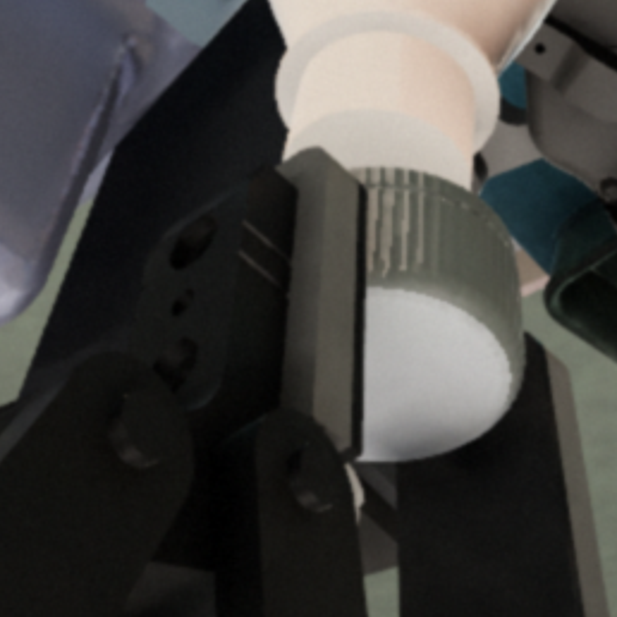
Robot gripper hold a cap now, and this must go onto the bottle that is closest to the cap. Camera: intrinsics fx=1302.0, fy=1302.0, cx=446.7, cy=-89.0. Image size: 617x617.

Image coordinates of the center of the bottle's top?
(376,180)
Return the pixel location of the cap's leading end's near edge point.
(398,164)
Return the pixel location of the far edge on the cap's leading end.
(371,347)
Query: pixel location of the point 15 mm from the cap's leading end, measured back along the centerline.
(377,363)
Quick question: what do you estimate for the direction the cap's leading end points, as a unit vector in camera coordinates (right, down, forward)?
[0.01, -0.54, 0.84]
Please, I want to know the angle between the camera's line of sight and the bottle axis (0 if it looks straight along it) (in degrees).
46.1°
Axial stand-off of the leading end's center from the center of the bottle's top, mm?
14.8 mm
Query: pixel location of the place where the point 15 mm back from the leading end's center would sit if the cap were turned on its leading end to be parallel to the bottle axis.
(370,365)
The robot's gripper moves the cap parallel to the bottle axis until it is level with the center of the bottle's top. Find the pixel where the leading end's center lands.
(395,173)
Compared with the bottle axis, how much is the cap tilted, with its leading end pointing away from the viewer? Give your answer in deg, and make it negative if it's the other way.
1.5
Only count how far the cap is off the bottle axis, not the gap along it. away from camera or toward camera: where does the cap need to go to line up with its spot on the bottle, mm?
away from camera, 1.7 mm
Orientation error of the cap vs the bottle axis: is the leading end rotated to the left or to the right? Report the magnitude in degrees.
Left, 2.9°
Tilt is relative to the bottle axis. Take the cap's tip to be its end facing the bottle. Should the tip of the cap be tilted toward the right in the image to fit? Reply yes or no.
yes
